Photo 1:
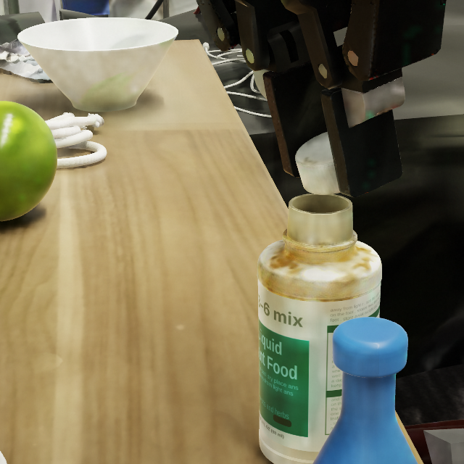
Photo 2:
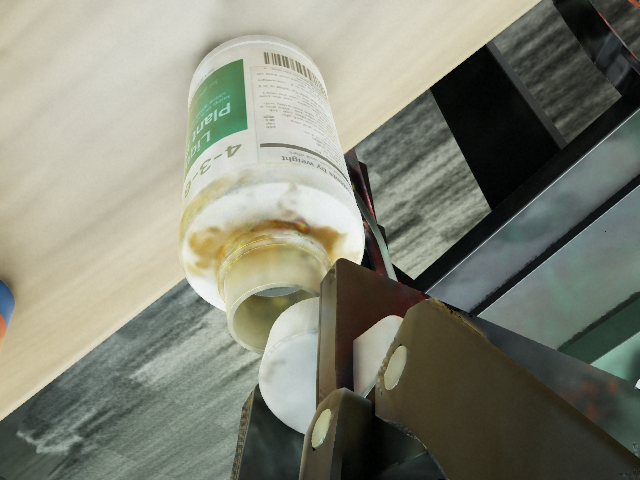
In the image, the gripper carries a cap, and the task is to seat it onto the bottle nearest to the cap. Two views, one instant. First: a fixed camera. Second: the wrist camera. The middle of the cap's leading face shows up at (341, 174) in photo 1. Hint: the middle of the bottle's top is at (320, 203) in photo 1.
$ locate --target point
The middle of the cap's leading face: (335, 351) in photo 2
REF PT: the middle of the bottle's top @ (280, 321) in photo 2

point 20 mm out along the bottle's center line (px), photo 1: (321, 145)
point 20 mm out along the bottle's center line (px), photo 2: (288, 401)
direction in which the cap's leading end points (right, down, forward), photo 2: [0.15, -0.48, 0.87]
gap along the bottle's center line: 7 mm
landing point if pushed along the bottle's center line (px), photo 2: (330, 324)
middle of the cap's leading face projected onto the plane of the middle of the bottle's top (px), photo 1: (341, 195)
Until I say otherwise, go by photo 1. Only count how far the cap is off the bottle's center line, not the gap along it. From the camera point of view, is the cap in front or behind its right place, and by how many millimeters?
Behind, 8 mm
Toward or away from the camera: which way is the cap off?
Away from the camera
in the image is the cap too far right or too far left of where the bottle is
too far right
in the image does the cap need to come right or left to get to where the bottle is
left
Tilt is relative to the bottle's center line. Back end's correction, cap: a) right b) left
a
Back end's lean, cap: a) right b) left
b
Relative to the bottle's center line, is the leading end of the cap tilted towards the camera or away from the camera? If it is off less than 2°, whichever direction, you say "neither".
away
